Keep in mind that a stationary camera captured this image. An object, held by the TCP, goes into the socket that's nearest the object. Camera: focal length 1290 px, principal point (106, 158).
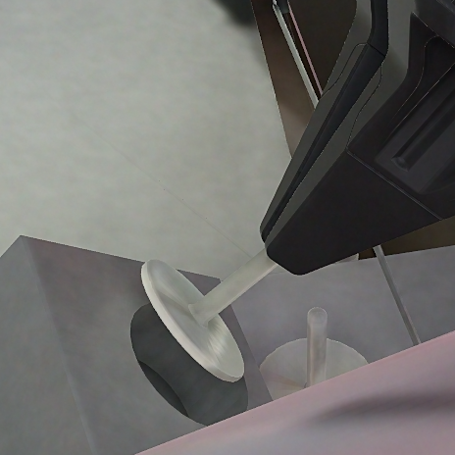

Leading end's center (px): (189, 322)
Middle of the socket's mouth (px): (190, 363)
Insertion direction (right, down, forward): [-0.59, 0.64, 0.49]
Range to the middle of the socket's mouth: 31.1 cm
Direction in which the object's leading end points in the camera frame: [-0.73, 0.63, 0.25]
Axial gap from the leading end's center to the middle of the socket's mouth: 7.3 mm
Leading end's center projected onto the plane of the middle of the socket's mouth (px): (170, 339)

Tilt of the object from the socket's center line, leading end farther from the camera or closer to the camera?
Closer

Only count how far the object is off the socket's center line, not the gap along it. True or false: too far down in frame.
False
